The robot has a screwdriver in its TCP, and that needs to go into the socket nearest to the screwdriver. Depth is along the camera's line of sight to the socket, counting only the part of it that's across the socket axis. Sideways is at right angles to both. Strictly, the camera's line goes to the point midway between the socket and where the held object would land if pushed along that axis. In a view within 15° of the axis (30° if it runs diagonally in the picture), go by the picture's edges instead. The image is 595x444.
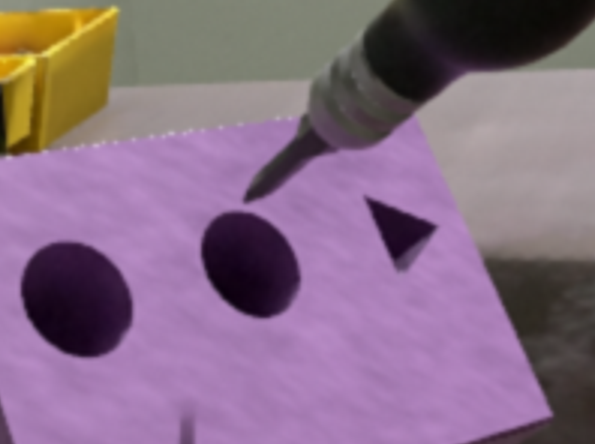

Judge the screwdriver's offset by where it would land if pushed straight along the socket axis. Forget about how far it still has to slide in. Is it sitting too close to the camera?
Yes
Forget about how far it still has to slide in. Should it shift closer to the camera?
No
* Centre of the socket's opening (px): (251, 263)
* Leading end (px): (245, 200)
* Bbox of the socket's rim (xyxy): [201, 211, 299, 317]
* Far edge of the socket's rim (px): (283, 235)
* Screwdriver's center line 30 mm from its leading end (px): (440, 25)
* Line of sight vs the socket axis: 41.9°
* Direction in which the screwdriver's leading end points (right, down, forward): [-0.55, 0.57, 0.61]
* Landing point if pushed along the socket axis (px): (197, 243)
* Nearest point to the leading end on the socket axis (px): (300, 221)
